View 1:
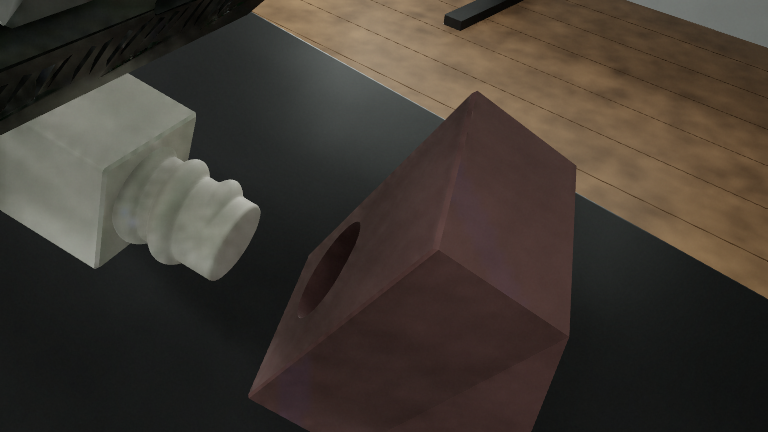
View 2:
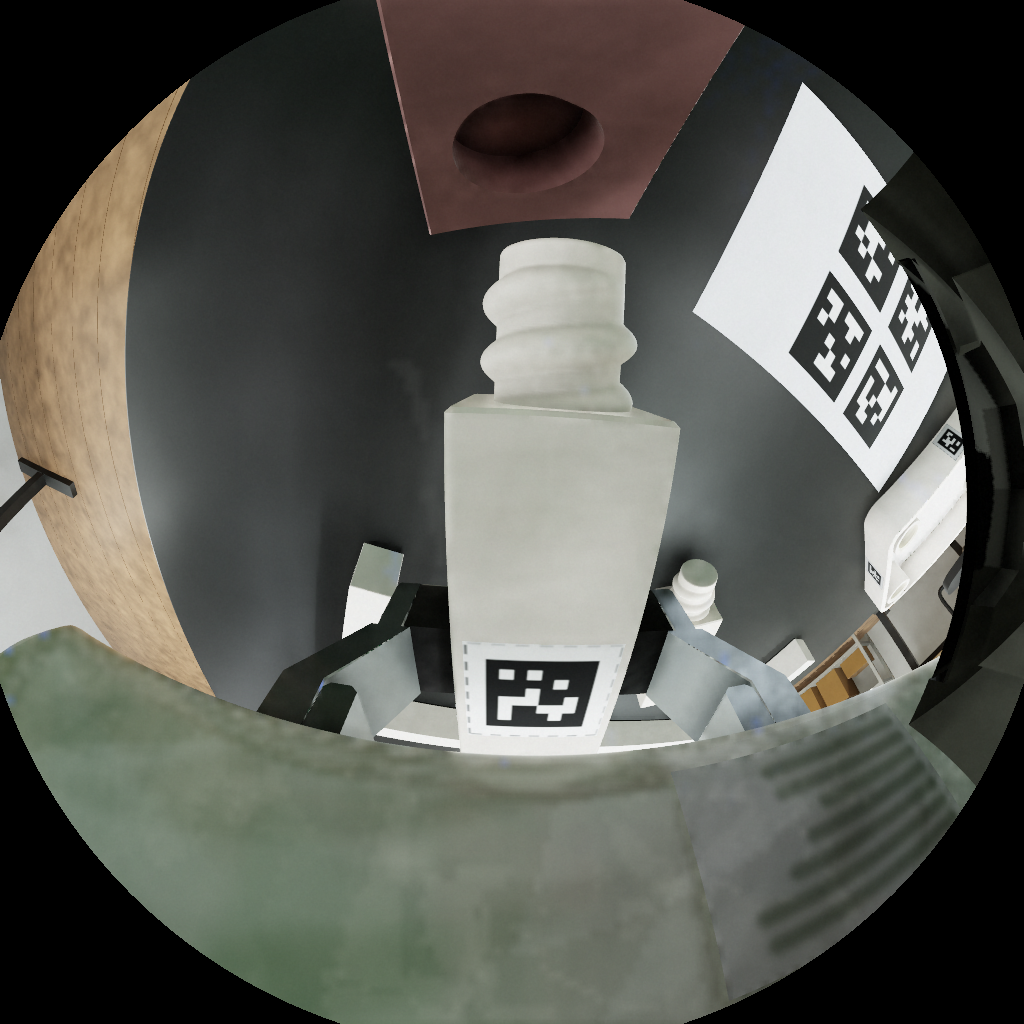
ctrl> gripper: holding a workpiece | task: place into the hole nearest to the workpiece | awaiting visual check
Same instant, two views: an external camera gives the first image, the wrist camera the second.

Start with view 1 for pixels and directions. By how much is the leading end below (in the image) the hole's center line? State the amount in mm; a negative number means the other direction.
6.3

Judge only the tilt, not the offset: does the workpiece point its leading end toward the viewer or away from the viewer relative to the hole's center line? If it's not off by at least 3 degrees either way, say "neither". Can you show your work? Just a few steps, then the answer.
If it were straight, the workpiece would be seen about 85° from end-on
It's seen about 106° from end-on
Its tail end leans 106 - 85 = 21° away from the viewer, so its leading end points toward the viewer
Answer: Toward

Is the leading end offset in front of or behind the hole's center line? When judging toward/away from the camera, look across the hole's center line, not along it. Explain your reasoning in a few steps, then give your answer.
View 1: leading end at [236, 244], hole at [328, 268]
View 2: leading end at [562, 257], hole at [531, 146]
Let g be the gap along the axis, d the offset away from view 1's camera, and s the offset downward in view 1
s ≈ 6.3 mm
In view 1 it looks 21.3 mm out along the axis: 0.97 g + 0.22 d = 21.3
In view 2 it looks -1.3 mm across the axis (right is positive): -0.85 d + 0.52 s = -1.3
Solving: g = 20.7 mm, d = 5.4 mm
Answer: Behind
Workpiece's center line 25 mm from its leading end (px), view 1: [148, 191]
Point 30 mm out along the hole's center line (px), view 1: [217, 199]
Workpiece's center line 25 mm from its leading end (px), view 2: [555, 402]
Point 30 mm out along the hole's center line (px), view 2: [578, 280]
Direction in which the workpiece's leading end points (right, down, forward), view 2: [0.04, -0.93, -0.36]
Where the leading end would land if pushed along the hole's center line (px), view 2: [535, 176]
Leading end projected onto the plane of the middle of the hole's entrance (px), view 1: [310, 289]
